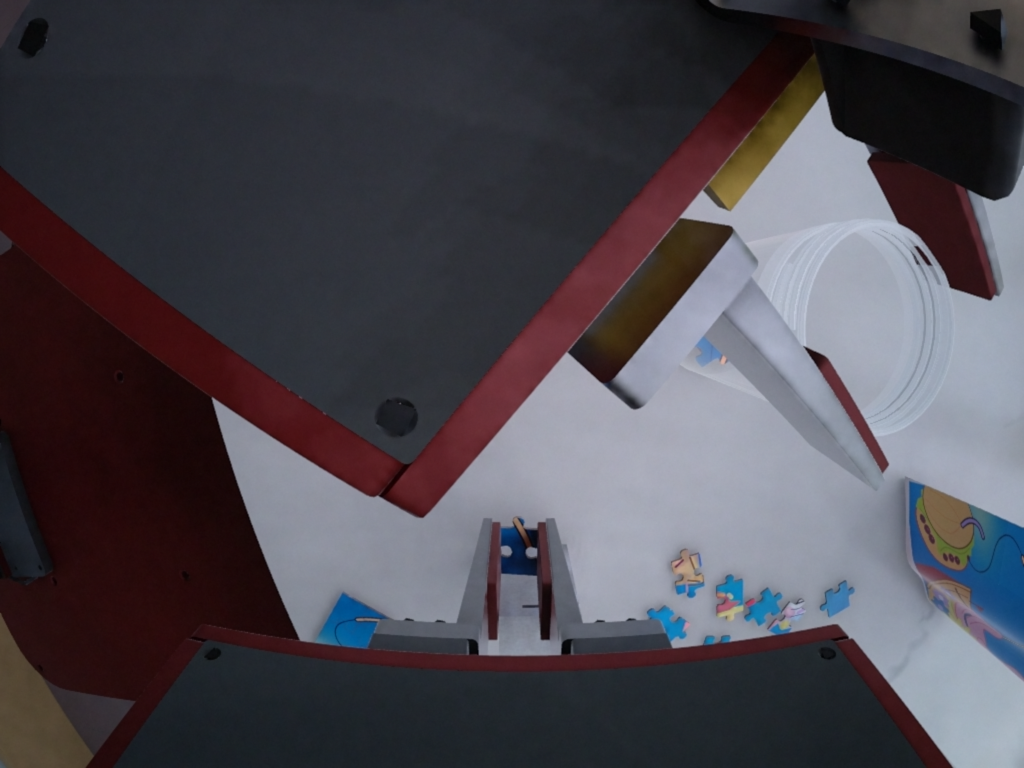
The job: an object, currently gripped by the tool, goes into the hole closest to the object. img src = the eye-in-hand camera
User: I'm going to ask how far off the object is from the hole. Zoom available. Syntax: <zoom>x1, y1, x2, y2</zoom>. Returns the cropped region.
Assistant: <zoom>460, 470, 610, 620</zoom>
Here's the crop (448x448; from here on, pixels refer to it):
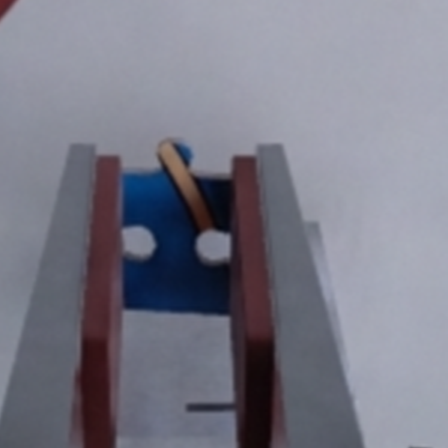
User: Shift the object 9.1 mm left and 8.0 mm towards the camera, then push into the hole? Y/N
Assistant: No. That move goes the wrong way. Tilt the object's tail end 3 degrees away from the camera, pivoting on its leading end. Roll it 8 degrees counterclockwise, as seen from its tail end. Move the object 9.1 mm right and 8.0 mm towards the camera. Then slide it straight in.
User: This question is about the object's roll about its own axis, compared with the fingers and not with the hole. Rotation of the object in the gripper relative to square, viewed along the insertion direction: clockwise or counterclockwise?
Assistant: Clockwise
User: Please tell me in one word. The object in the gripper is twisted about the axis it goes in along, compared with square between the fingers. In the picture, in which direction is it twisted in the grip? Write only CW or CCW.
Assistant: CW
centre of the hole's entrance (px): (248, 406)
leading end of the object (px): (175, 310)
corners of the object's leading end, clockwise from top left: (119, 303), (234, 311), (233, 317), (117, 310)
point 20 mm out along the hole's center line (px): (249, 269)
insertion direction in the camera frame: [0.02, 0.99, 0.15]
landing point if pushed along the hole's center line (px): (176, 374)
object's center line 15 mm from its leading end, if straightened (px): (174, 207)
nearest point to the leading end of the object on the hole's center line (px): (248, 341)
